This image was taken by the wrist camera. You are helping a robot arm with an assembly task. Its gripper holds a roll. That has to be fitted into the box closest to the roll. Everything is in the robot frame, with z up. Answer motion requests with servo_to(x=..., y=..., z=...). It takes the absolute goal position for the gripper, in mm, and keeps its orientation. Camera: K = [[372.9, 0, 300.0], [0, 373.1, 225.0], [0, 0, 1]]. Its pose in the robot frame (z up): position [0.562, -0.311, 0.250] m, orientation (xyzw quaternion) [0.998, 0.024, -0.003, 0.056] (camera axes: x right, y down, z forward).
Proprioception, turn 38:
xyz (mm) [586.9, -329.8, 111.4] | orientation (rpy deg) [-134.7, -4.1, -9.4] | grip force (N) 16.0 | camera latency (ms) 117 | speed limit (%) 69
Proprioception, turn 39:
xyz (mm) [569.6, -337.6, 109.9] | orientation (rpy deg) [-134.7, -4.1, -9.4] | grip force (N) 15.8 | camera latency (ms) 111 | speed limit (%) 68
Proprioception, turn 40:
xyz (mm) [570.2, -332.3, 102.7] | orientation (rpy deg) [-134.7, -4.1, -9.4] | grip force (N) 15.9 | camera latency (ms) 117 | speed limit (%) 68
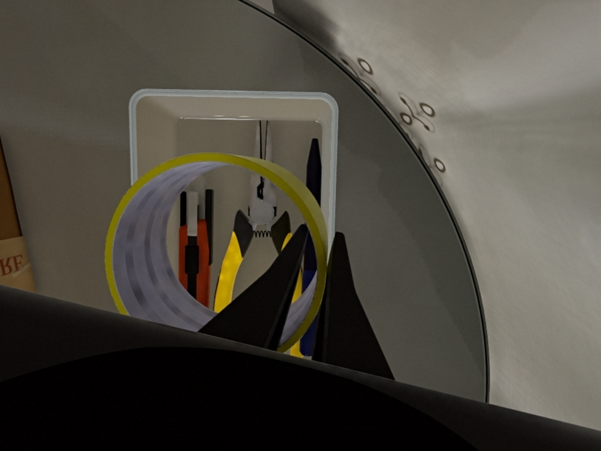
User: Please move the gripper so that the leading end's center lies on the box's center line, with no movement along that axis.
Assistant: servo_to(x=563.6, y=-342.4, z=102.7)
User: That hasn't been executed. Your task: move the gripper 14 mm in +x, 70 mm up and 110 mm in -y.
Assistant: servo_to(x=584.2, y=-442.3, z=172.7)
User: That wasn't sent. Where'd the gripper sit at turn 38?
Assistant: [586.9, -329.8, 111.4]
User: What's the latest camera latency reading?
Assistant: 117 ms
